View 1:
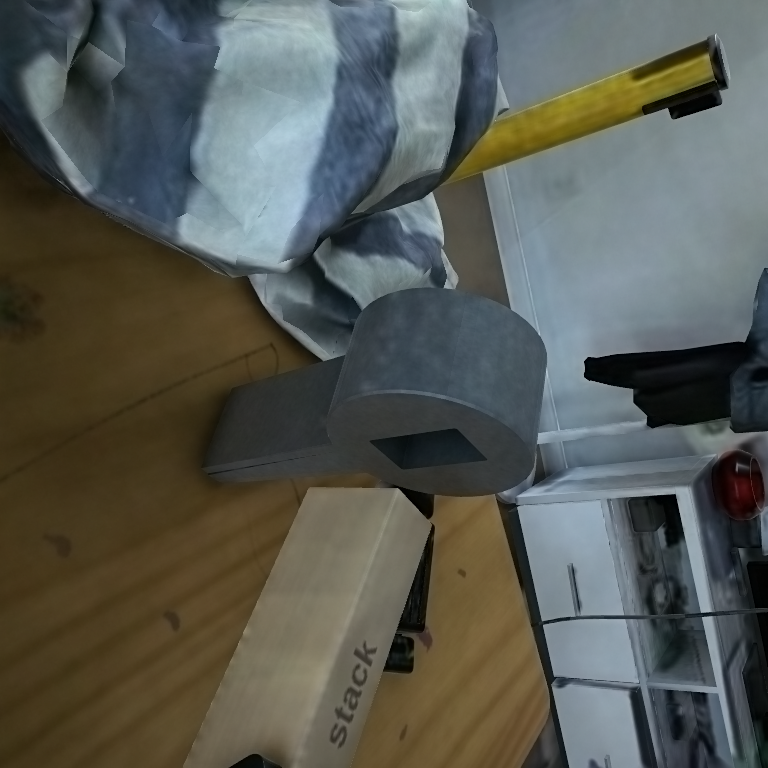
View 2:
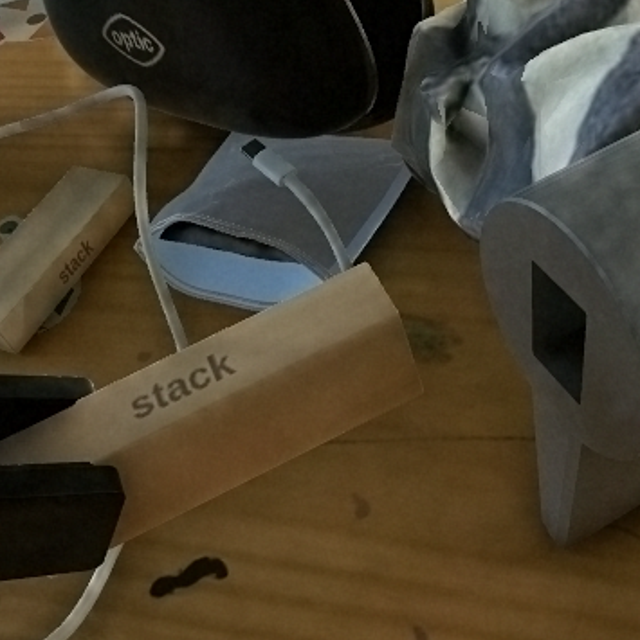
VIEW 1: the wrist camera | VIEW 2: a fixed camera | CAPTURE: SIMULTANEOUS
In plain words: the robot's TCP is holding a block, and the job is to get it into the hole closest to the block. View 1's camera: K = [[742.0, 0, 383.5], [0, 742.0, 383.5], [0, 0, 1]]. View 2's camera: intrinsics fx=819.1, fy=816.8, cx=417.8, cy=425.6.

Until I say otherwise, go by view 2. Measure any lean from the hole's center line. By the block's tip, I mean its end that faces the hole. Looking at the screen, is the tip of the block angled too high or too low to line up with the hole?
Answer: Too low

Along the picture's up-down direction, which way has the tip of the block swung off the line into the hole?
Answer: Downward

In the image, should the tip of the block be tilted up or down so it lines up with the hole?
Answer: up

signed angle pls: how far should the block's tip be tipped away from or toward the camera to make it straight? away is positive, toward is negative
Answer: +7°

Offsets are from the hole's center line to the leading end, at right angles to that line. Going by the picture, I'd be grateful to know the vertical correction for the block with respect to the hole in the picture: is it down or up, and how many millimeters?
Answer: Down, 14 mm

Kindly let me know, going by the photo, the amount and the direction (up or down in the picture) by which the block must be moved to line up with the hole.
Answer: Down, 14 mm

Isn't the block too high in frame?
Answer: Yes

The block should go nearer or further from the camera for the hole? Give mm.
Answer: Nearer, 9 mm.
